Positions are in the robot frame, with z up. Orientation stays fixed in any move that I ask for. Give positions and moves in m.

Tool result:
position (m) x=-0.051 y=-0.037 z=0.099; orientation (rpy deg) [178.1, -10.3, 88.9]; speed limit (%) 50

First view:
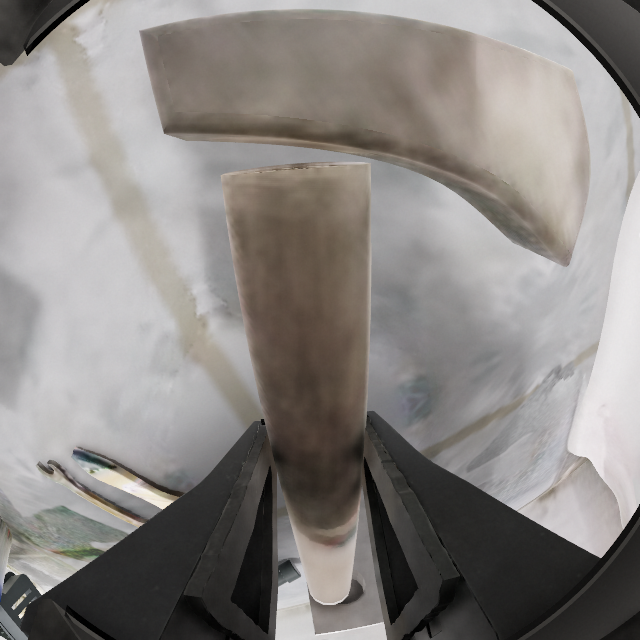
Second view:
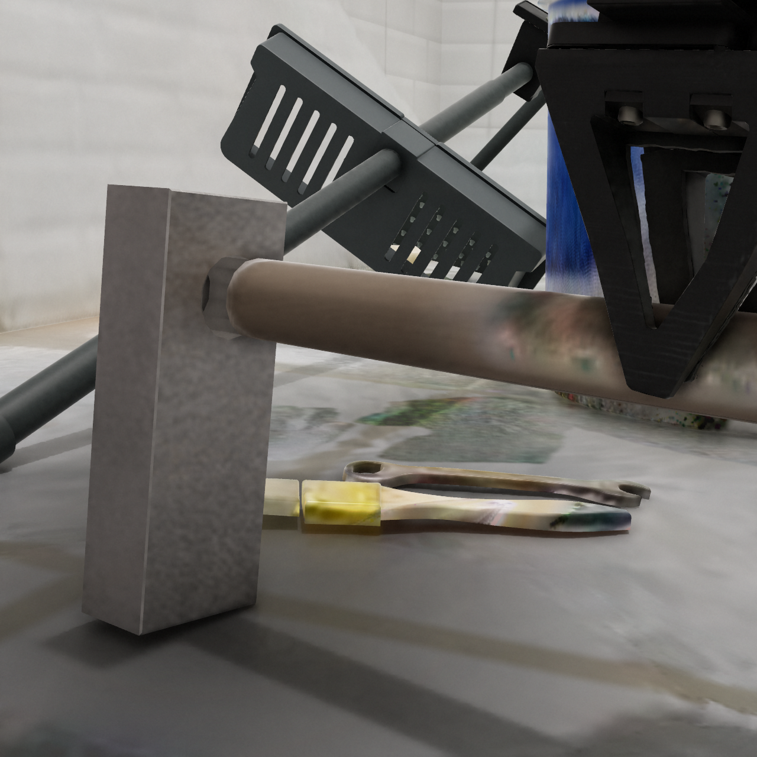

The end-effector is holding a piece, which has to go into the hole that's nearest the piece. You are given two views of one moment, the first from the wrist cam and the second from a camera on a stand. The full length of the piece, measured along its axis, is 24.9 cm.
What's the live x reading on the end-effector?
-0.051 m
